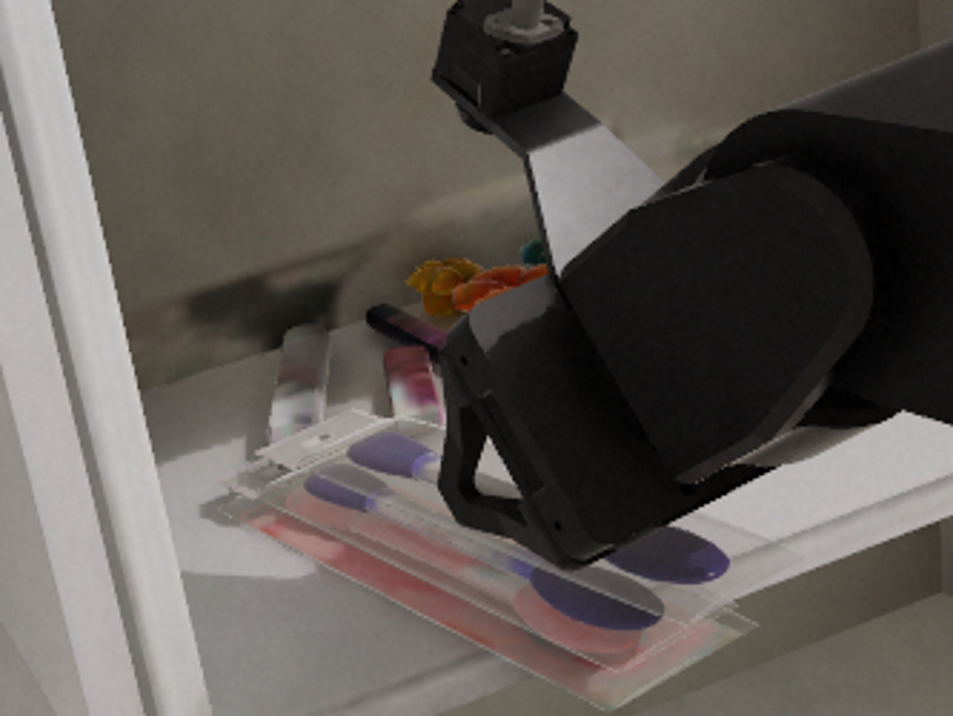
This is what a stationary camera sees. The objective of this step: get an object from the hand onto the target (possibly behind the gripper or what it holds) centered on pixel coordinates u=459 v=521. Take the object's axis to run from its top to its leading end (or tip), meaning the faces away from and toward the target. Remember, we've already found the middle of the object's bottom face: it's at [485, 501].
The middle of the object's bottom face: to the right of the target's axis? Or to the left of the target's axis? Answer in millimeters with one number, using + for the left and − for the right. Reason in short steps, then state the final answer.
Leading end at [485, 501], target at [459, 521]
Gap along the axis ≈ 2.9 mm
Pushed straight on, it lands at [486, 510]
Its miss has a component of 28.1 px to the right
Scale that way ≈ 3.32 px/mm
Offset = 28.1 / 3.32 = 8.5 mm
Final answer: -8.5
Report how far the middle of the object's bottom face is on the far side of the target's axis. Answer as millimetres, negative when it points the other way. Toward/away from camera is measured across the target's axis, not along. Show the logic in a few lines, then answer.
Leading end at [485, 501], target at [459, 521]
Gap along the axis ≈ 2.9 mm
Pushed straight on, it lands at [486, 510]
Its miss has a component of 8.0 px further from the camera
Scale that way ≈ 1.48 px/mm
Offset = 8.0 / 1.48 = 5.4 mm
Final answer: +5.4
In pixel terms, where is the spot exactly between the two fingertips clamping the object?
[498, 481]
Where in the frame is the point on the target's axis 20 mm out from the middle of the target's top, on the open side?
[450, 463]
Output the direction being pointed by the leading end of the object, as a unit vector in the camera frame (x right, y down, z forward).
[0.22, 0.92, 0.34]
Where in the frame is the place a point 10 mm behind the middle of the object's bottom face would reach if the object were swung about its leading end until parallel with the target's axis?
[480, 472]
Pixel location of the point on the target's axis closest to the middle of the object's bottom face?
[458, 513]
